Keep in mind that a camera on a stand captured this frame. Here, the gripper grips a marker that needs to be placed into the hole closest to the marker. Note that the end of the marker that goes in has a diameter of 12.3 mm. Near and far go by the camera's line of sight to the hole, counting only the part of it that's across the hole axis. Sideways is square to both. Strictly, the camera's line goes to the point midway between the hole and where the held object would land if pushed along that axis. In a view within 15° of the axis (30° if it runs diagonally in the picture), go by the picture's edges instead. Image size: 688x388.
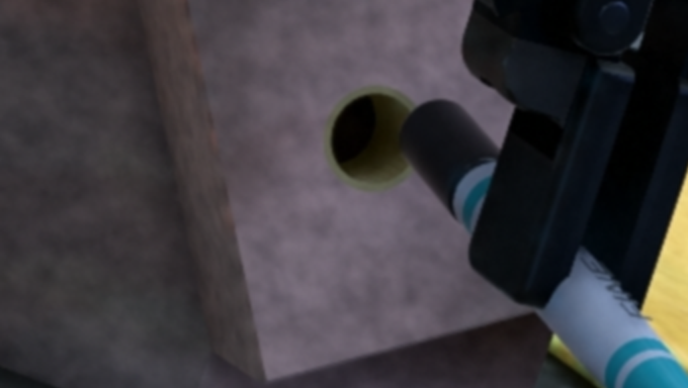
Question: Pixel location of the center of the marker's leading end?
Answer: [432, 131]
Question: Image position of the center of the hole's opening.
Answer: [374, 138]
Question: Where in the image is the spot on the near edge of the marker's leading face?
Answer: [400, 118]
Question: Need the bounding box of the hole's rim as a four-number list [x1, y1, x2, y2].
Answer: [331, 93, 418, 183]
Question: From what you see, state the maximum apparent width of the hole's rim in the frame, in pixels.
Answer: 91 px
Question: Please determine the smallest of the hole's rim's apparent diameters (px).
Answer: 86 px
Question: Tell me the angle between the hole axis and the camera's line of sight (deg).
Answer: 19.2°
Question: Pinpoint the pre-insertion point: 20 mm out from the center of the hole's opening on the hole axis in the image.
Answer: [412, 155]
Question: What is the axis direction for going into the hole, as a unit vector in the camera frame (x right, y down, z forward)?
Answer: [-0.36, -0.18, 0.92]
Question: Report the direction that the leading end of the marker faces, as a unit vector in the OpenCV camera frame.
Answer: [-0.38, -0.43, 0.82]
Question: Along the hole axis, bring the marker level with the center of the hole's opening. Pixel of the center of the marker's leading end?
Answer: [390, 113]
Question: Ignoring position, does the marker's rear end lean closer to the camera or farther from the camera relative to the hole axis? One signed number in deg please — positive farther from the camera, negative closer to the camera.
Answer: 8.6
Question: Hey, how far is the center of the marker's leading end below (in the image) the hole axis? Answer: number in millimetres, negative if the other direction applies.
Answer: -5
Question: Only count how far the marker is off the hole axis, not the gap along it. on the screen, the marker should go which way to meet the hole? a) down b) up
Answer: a
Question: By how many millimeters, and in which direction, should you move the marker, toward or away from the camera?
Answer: 1 mm toward the camera
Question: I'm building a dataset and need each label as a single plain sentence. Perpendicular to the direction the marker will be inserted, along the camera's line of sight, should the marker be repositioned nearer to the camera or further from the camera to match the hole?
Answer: It should be repositioned nearer to the camera.
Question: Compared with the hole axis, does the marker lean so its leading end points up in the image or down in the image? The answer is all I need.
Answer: Up
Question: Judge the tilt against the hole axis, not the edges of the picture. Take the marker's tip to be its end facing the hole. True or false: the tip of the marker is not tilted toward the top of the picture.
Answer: False
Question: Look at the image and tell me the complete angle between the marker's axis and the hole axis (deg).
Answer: 15.8°
